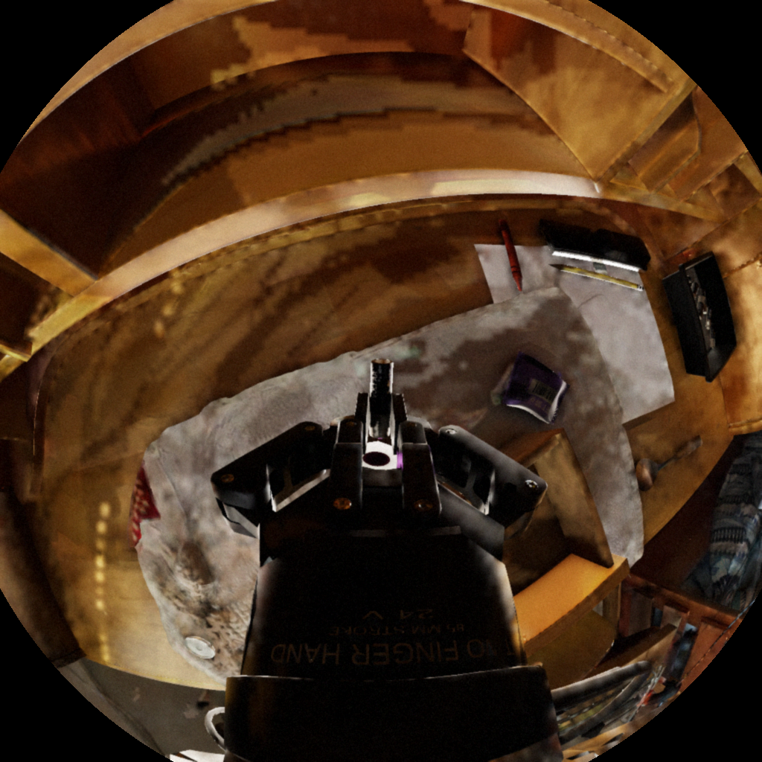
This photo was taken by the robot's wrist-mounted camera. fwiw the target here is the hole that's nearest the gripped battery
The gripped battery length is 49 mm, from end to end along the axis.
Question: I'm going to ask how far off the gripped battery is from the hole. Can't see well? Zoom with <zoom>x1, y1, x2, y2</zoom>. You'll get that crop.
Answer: <zoom>320, 350, 450, 480</zoom>
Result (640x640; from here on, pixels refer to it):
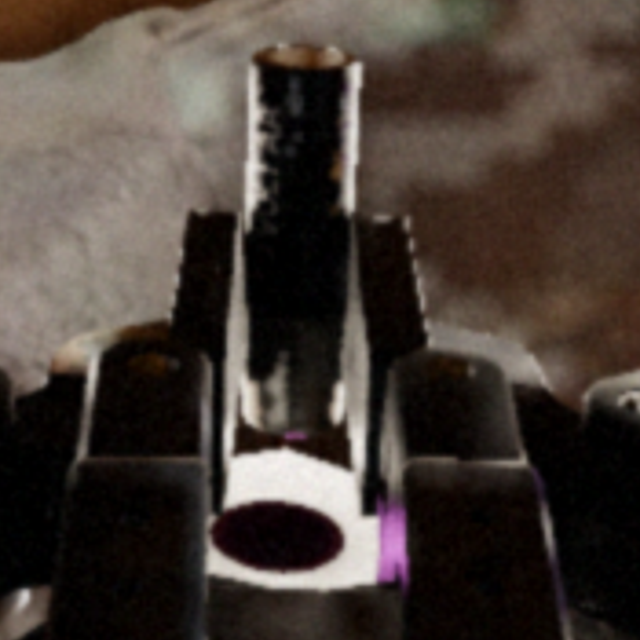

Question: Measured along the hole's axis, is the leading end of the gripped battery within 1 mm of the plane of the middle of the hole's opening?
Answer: No
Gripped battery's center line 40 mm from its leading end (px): (313, 129)
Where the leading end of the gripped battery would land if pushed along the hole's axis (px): (281, 529)
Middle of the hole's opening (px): (277, 535)
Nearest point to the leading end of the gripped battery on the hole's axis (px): (287, 427)
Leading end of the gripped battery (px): (291, 422)
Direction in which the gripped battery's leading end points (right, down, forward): [-0.07, 0.95, 0.29]
